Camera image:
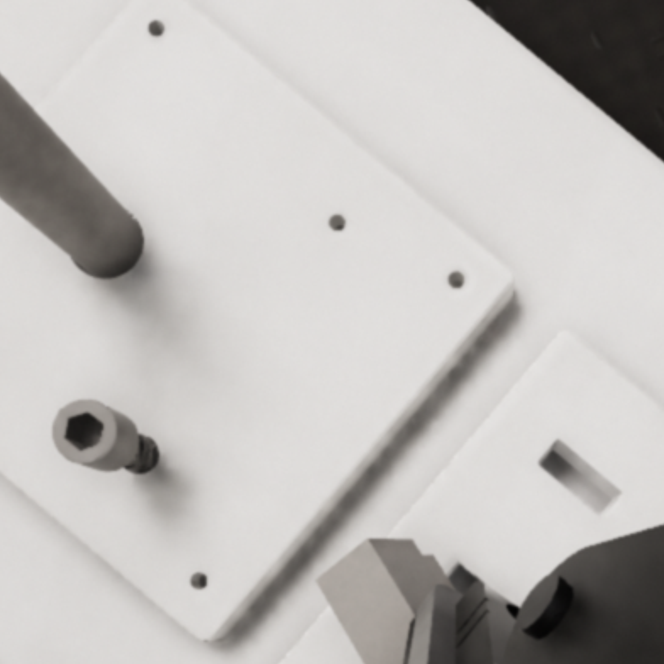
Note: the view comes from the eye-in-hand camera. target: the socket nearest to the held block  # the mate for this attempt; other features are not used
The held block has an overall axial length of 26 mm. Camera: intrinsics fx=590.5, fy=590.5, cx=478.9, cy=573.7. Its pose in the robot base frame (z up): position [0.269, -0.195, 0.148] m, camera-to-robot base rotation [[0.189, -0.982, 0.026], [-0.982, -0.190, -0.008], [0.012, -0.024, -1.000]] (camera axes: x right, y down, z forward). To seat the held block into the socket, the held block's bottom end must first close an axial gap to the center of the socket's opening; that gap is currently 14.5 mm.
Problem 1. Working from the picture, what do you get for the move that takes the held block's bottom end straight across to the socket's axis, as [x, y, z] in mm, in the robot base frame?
[0.0, -7.5, 0.0]

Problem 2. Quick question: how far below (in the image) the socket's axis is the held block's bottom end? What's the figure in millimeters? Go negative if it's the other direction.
-1.4

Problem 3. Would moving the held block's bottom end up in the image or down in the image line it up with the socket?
Down

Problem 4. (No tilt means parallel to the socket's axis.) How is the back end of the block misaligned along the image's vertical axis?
Tilted down

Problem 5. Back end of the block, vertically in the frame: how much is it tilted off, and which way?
4°, down

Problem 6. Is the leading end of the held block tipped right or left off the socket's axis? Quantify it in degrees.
Right, 21°

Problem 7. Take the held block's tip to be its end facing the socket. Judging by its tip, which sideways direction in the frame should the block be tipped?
Left

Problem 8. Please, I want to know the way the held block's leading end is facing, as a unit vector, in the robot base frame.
[0.14, -0.34, -0.93]

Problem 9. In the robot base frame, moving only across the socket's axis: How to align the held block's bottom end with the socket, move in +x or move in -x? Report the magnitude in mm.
0.0 mm

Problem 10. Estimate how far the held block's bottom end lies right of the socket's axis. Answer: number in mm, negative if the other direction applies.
-7.4

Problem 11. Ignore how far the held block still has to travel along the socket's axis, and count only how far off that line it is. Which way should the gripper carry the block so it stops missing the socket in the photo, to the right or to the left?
It should carry it to the right.

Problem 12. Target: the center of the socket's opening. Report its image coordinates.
[475, 604]

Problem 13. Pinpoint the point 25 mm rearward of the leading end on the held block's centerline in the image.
[375, 612]

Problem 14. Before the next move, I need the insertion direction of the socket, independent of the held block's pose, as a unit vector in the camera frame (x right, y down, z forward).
[-0.01, 0.02, 1.00]

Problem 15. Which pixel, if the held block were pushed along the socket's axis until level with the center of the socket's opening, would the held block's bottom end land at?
[442, 598]

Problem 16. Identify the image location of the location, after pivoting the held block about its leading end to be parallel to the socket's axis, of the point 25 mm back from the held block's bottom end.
[430, 602]
